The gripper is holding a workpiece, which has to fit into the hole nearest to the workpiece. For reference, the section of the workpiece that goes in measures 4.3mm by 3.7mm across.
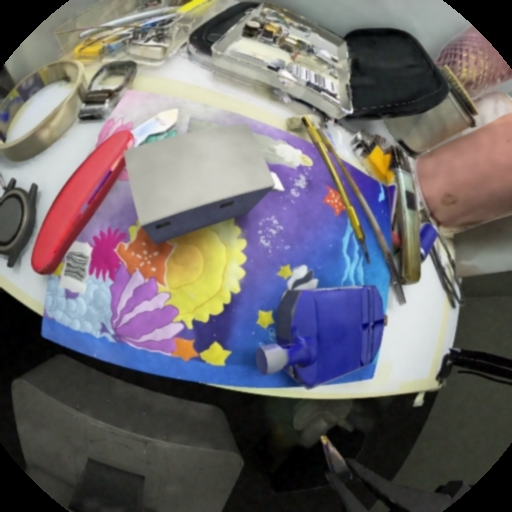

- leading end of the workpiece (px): x=323, y=438
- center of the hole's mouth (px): x=226, y=204
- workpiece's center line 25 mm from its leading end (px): x=331, y=452
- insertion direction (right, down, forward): [-0.36, -0.93, -0.01]
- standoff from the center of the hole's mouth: 111.1 mm
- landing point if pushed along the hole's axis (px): x=229, y=198
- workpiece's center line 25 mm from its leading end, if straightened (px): x=333, y=462
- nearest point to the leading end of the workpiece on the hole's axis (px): x=316, y=431
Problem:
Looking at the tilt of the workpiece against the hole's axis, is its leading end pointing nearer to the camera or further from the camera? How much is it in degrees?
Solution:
nearer, 15°
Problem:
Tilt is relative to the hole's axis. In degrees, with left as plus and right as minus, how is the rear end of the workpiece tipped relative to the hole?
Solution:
-3°
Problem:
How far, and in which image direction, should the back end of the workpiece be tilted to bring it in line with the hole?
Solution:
3° to the left
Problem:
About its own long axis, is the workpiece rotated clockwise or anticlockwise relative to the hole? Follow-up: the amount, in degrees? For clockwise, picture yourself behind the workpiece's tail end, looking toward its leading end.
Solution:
Can't tell exactly from this view: somewhere between 7° anticlockwise and 57° anticlockwise. A closer look or another angle would help.
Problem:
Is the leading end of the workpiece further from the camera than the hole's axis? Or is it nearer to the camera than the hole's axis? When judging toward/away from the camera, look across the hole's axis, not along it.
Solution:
nearer
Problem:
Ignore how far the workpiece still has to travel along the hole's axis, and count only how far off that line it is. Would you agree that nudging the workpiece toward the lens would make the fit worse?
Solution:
Yes
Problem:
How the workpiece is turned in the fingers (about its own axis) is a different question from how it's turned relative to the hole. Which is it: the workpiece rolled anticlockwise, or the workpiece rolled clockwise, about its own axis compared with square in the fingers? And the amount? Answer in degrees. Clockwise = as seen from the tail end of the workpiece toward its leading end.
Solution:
Hard to tell from this view: probably between 3° anticlockwise and 53° anticlockwise. A closer look or another angle would help.
